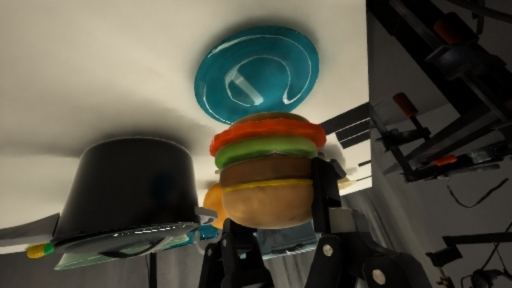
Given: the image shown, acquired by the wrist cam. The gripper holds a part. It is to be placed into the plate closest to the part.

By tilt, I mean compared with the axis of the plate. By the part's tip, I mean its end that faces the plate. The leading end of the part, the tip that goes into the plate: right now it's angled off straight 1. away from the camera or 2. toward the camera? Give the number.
2
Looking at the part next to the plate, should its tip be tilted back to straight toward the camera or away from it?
Its tip should be tilted back away from the camera.
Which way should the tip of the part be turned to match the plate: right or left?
Left
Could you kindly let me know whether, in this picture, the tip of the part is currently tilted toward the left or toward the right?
The tip is tilted toward the right.
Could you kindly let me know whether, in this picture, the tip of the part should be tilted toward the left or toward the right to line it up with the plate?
The tip should be tilted toward the left.
